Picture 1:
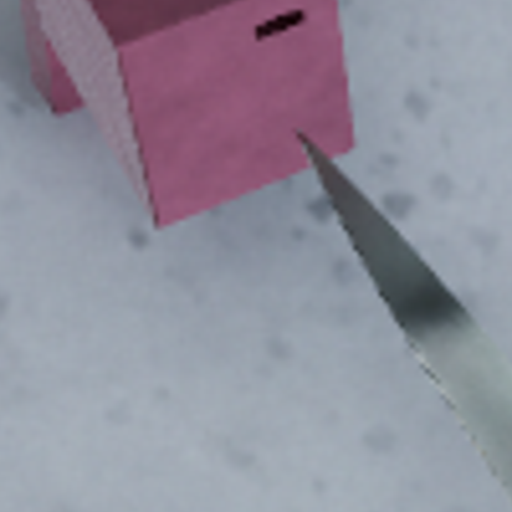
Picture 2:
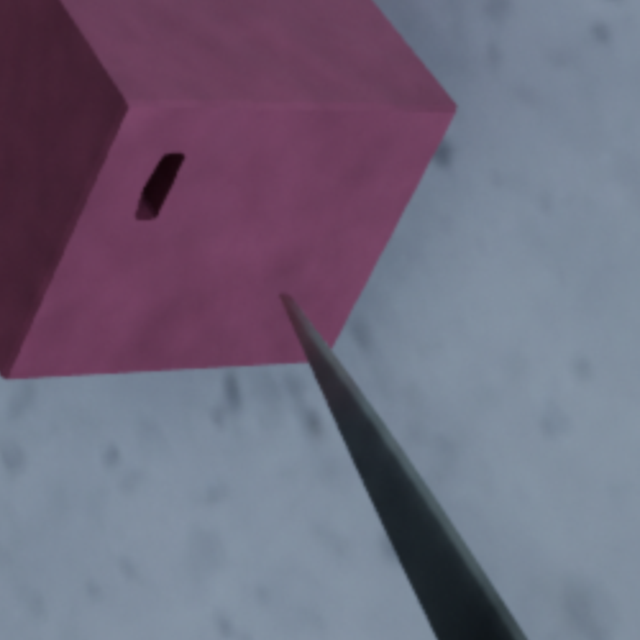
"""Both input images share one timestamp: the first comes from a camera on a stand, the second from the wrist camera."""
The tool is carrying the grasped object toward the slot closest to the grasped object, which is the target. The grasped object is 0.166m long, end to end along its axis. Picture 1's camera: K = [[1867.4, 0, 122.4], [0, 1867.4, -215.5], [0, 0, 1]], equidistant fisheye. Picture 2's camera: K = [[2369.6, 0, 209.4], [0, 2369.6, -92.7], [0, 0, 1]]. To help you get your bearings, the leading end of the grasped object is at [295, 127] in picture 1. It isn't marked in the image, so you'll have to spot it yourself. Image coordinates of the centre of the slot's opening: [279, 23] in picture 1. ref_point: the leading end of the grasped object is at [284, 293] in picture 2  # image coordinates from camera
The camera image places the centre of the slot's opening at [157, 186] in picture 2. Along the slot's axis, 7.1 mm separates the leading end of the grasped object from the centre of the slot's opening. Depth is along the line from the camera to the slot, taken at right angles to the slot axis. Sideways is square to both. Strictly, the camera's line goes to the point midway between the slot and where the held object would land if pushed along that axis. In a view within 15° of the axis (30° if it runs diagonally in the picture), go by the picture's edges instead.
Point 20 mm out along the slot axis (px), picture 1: [374, 152]
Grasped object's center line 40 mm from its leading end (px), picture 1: [494, 404]
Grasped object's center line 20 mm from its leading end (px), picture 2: [424, 547]
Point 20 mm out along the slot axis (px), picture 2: [309, 423]
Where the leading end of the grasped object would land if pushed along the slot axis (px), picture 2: [233, 216]
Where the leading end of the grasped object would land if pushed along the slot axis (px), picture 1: [264, 83]
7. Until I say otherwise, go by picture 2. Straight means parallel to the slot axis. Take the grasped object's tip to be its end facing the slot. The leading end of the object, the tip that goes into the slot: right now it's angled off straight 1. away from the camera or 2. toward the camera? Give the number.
1
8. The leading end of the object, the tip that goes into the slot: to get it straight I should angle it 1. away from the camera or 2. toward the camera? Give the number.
2
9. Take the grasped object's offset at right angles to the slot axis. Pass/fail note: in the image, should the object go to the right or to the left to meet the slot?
To the left
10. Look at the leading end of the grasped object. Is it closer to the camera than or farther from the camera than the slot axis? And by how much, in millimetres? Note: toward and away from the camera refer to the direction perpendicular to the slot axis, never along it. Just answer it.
Farther, 6.6 mm
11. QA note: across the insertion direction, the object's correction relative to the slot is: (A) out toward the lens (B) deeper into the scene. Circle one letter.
A
